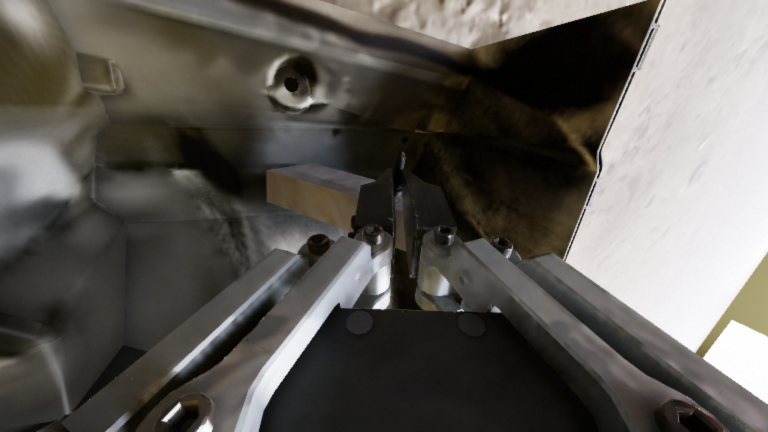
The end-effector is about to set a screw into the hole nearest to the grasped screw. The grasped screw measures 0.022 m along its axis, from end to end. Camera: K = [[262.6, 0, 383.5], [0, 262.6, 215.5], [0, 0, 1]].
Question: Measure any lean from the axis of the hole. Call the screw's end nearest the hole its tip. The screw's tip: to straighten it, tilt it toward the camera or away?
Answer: Toward, by 9°.
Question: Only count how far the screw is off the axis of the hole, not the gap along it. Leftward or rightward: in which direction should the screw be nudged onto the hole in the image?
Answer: Leftward
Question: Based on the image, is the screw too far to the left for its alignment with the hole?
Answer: No
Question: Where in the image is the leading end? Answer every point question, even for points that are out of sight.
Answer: x=394, y=193
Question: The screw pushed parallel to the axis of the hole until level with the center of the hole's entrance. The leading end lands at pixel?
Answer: x=392, y=203
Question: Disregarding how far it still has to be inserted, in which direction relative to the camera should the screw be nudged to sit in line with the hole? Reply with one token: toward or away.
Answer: away
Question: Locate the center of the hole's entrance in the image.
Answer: x=389, y=198
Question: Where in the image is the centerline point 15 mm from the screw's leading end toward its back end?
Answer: x=399, y=165
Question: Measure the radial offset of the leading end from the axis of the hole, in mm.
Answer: 6.6
